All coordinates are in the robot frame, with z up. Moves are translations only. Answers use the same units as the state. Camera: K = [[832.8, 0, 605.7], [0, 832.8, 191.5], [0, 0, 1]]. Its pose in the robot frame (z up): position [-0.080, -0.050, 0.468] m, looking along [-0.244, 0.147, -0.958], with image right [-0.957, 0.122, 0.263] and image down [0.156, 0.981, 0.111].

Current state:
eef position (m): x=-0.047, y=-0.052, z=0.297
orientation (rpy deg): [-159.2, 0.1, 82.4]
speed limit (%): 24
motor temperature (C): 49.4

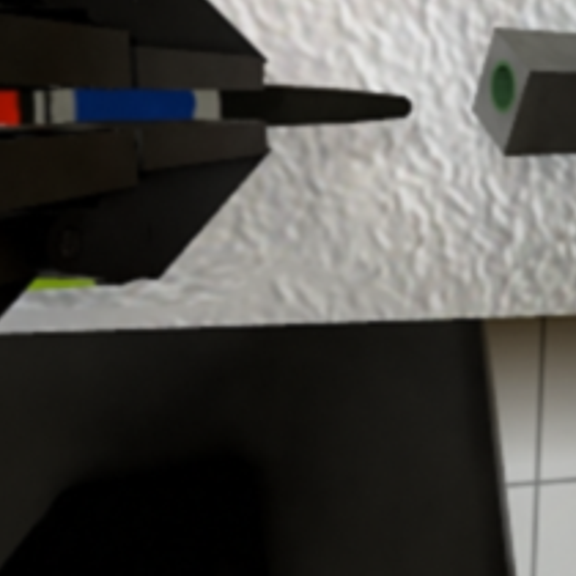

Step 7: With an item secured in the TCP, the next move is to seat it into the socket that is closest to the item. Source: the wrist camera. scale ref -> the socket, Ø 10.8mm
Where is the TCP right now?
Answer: x=-0.047, y=-0.052, z=0.297
